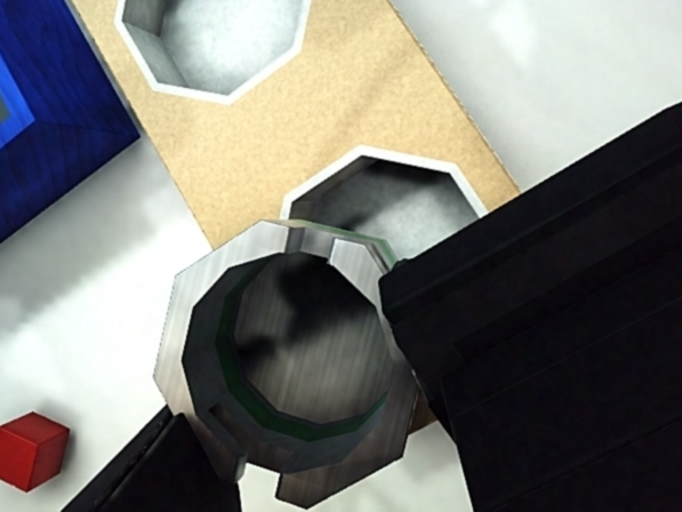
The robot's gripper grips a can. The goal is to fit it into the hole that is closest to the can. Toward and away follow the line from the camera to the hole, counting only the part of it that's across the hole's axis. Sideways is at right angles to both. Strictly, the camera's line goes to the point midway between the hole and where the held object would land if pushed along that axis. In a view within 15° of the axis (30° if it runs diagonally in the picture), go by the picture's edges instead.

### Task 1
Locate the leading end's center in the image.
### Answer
(320, 331)
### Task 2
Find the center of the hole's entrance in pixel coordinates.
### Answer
(381, 268)
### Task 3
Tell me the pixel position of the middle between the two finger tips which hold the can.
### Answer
(309, 346)
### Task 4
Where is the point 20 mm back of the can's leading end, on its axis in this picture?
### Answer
(297, 350)
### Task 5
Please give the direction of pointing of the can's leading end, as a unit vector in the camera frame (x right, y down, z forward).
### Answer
[0.25, 0.05, 0.97]
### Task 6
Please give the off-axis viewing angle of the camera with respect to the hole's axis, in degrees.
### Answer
13
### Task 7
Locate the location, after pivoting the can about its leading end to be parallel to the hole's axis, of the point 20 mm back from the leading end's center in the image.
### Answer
(287, 353)
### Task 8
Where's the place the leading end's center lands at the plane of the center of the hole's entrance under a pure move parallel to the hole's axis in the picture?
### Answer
(330, 325)
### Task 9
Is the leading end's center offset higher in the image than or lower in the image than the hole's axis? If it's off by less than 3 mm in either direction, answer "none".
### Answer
lower
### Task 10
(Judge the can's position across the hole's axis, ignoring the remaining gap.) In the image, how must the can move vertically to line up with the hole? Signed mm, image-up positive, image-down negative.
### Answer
+4.6 mm
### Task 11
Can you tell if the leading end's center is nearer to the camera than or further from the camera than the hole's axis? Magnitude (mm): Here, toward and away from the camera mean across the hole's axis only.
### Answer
15.7 mm further
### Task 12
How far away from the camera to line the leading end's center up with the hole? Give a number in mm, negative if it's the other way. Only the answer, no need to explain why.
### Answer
-15.7
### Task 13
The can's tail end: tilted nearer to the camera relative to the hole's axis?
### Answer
yes
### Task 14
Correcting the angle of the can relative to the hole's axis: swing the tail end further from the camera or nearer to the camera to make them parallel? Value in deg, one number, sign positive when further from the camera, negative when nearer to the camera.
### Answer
5
